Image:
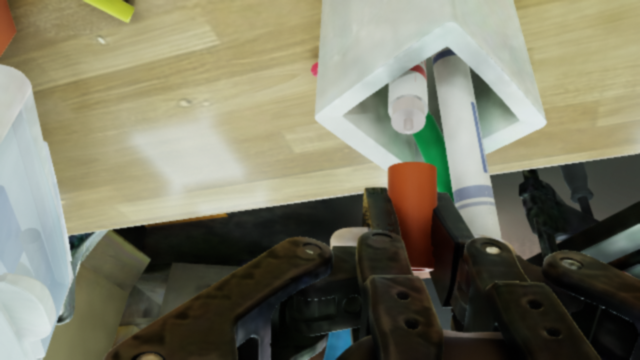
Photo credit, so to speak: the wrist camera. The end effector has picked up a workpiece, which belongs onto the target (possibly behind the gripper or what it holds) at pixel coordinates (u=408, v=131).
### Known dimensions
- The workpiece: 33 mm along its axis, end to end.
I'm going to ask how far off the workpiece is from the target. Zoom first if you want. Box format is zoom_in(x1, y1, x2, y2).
zoom_in(330, 110, 520, 300)
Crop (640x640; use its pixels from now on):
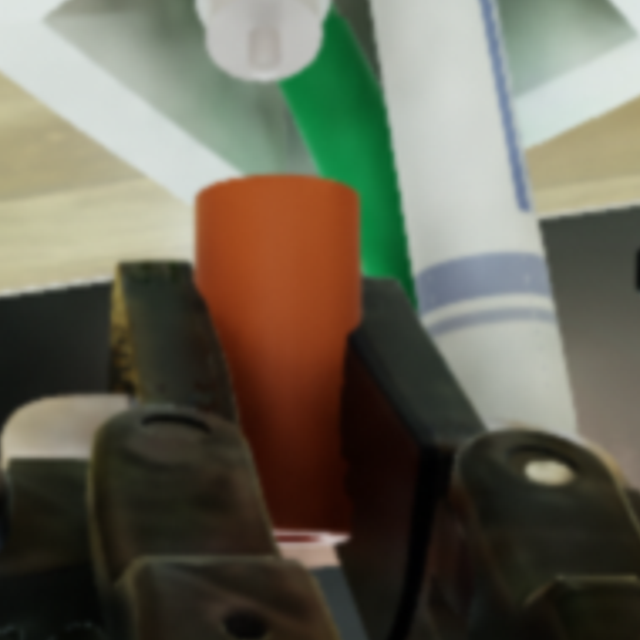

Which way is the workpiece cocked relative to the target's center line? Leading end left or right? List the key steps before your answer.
Leading end at x=276, y=197
30 mm back along its center line: x=278, y=506
If it were straight, that would be at x=294, y=471
The difference has a component of 19.6 px left
At about 11.29 px/mm, that's 19.6 / 11.29 = 1.7 mm
Its back end leans asin(1.7 / 30) = 3° that way, so its leading end points right
So: right

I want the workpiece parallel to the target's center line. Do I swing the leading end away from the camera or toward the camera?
away
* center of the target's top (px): x=265, y=73
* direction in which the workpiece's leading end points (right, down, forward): [0.04, -0.97, 0.26]
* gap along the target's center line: 15.8 mm
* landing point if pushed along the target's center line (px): x=267, y=75
